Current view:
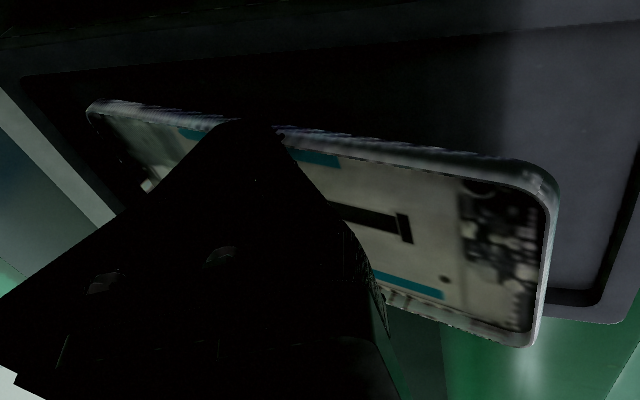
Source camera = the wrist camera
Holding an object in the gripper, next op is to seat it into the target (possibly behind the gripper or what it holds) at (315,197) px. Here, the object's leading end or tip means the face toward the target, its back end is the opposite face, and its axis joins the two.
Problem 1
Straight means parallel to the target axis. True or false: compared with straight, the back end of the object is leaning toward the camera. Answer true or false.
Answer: false

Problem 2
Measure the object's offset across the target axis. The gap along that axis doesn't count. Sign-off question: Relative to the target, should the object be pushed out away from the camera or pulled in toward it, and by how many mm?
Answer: Out away from the camera, 21.8 mm

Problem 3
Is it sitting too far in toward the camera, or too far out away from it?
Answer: Too far in toward the camera

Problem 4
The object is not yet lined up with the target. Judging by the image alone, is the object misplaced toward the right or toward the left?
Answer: Toward the left

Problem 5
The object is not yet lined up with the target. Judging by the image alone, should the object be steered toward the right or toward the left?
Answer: Toward the right

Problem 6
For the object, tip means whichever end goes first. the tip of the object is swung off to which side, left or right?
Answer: right
